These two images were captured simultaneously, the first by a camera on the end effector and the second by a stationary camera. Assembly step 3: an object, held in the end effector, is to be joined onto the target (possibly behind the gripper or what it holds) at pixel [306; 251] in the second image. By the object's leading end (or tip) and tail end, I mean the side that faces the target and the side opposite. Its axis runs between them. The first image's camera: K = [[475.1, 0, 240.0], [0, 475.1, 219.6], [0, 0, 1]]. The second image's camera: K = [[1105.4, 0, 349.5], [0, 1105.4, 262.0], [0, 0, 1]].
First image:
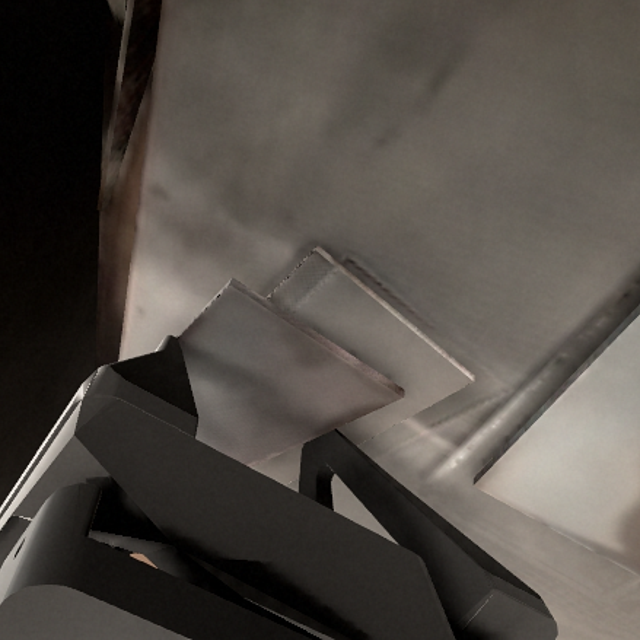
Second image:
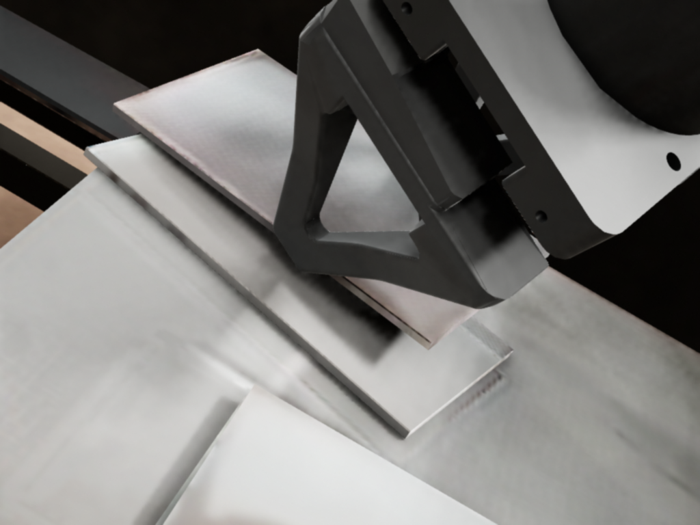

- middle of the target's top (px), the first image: (288, 394)
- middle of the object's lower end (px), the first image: (227, 399)
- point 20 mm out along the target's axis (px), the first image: (268, 438)
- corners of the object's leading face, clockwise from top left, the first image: (232, 277), (404, 389), (224, 474), (109, 406)
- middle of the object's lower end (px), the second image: (331, 184)
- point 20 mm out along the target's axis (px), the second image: (337, 193)
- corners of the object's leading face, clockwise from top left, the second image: (112, 111), (256, 56), (548, 256), (427, 350)
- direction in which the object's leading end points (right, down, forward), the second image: [-0.25, 0.73, 0.63]
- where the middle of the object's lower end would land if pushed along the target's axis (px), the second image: (313, 216)
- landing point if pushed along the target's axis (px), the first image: (241, 377)
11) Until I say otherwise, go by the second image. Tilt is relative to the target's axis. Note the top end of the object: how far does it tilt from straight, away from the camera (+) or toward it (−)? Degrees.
-9°
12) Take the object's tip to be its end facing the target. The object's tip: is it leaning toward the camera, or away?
away
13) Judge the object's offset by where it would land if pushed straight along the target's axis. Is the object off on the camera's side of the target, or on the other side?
the other side
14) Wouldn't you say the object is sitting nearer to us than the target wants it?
No
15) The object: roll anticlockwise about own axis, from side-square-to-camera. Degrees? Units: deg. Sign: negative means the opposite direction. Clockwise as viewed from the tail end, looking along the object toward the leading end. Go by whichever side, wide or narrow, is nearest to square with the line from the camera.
-30
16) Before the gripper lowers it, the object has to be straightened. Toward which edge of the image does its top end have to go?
Right
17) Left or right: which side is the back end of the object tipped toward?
Left
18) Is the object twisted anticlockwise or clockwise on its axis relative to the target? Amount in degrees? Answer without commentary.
2° clockwise
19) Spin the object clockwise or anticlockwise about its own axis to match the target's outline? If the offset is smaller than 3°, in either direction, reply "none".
none
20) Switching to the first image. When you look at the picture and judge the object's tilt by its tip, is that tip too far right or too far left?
The tip is too far left.
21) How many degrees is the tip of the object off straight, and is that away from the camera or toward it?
8°, toward the camera
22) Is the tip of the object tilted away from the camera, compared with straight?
No
